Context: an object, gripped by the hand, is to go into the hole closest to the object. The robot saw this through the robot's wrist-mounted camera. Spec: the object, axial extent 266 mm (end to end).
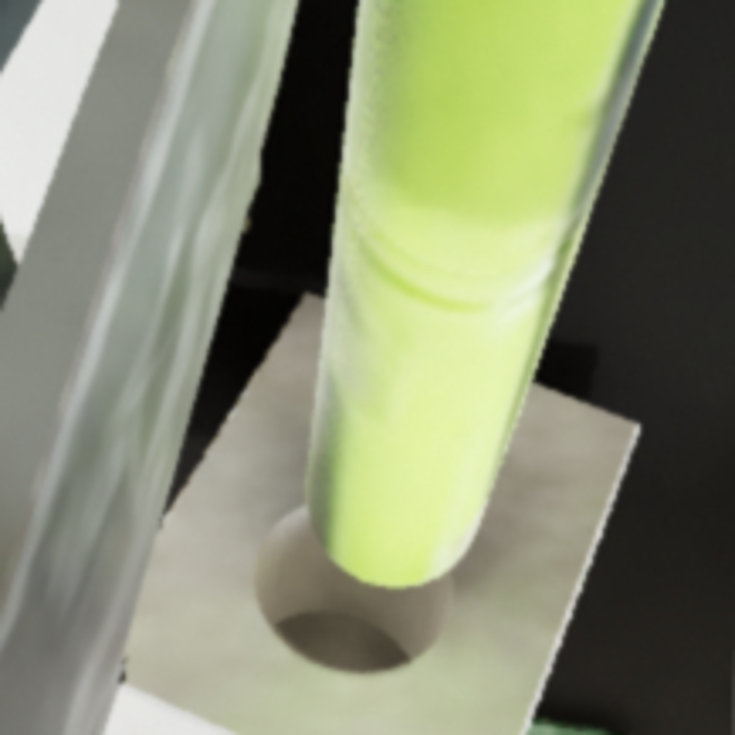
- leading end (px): (394, 506)
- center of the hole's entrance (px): (353, 582)
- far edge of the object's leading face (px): (411, 428)
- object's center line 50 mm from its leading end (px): (444, 291)
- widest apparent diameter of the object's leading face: 171 px
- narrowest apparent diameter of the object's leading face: 162 px
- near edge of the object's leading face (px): (376, 588)
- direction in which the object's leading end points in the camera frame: [-0.10, 0.55, 0.83]
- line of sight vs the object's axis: 21°
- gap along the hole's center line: 6.0 mm
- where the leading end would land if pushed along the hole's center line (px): (386, 538)
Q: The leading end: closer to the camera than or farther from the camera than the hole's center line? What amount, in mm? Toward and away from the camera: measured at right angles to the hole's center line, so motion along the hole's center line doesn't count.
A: farther, 6.4 mm
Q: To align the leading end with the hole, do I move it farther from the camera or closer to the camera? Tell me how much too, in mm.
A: closer, 6.4 mm
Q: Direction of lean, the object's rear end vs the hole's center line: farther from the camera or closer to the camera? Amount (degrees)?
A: closer, 15°
